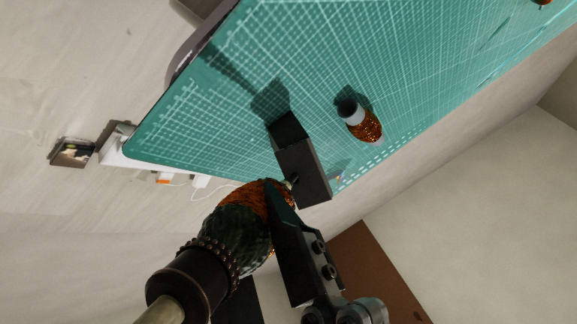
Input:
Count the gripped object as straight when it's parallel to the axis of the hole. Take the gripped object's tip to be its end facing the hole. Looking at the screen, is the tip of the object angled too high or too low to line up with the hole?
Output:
Too high
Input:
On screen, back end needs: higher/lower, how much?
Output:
Higher, 2.6°
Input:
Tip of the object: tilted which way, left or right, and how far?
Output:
2.8° to the right
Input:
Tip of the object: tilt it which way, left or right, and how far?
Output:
2.8° to the left
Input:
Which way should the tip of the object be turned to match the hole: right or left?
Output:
Left
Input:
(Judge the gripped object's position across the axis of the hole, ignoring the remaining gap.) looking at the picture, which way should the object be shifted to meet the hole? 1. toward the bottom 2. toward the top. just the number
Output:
1
